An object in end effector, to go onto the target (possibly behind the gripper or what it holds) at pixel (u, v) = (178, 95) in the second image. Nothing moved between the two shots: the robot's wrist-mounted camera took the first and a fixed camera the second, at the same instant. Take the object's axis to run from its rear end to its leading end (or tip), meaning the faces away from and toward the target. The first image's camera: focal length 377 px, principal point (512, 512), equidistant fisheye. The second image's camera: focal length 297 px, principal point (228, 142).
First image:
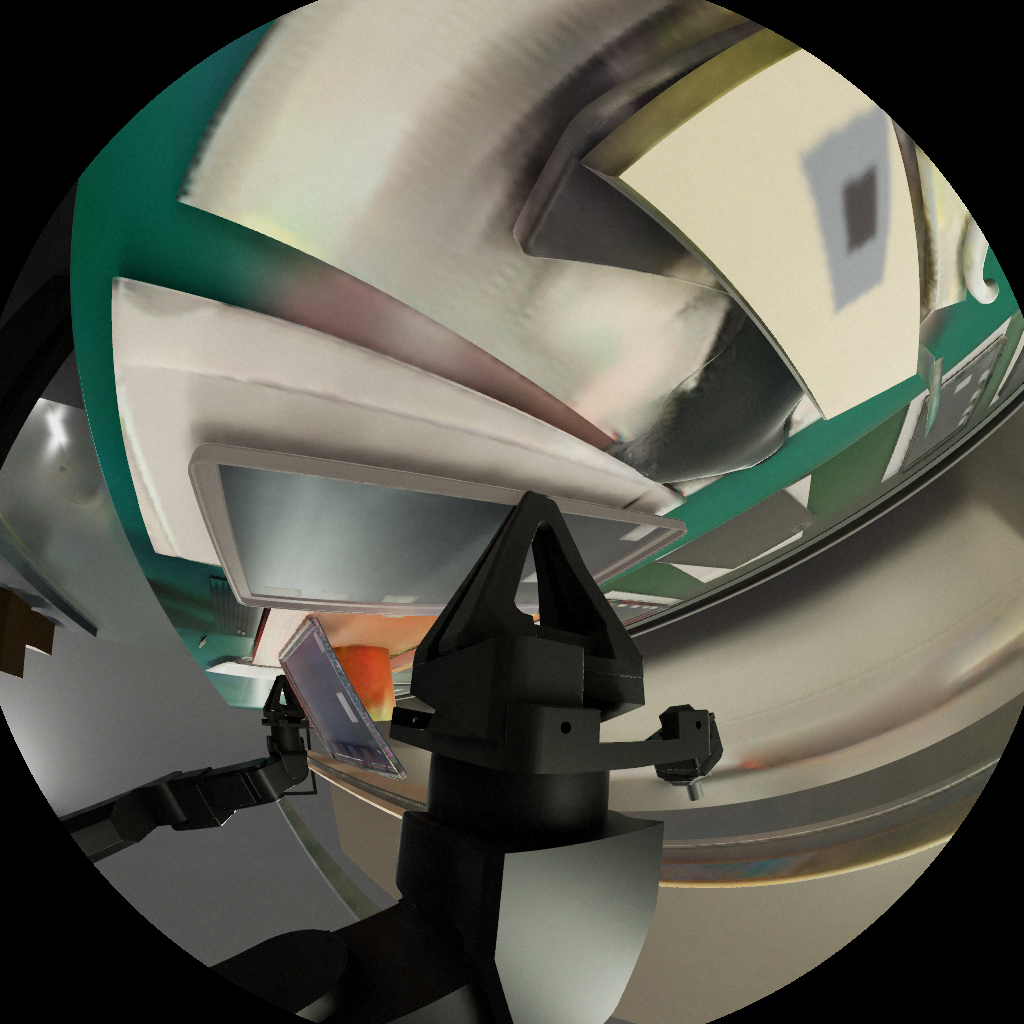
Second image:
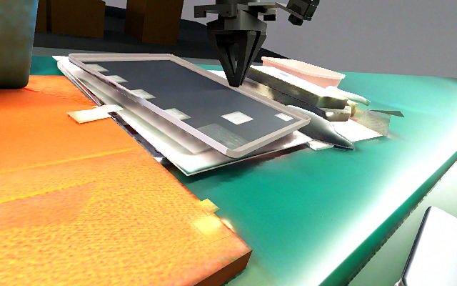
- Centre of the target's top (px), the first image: (403, 528)
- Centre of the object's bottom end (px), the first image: (445, 564)
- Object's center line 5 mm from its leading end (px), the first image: (446, 572)
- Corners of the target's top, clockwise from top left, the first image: (106, 276), (691, 497), (508, 600), (154, 553)
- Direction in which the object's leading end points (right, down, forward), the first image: [-0.17, -0.87, 0.47]
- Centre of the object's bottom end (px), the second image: (190, 93)
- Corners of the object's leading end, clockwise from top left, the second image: (66, 60), (169, 58), (310, 124), (233, 162)
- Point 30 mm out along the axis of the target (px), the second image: (182, 73)
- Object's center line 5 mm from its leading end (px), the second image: (191, 89)
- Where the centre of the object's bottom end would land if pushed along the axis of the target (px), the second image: (188, 105)
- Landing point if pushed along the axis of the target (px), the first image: (443, 540)
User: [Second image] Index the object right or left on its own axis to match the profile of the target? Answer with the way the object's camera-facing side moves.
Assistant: Left
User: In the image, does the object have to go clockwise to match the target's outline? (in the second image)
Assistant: Yes.
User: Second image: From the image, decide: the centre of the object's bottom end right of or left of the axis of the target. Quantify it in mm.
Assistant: Right, 14 mm
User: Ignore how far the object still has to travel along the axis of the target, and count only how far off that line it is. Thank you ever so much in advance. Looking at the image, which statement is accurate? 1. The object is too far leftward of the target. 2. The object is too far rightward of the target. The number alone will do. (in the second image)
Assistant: 2
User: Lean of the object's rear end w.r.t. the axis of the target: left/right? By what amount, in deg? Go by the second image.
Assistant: 0 degrees
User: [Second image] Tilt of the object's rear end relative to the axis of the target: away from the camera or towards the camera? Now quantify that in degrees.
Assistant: Towards, 1 degree
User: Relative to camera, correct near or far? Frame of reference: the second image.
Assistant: Far
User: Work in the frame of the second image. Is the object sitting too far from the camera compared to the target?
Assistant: No
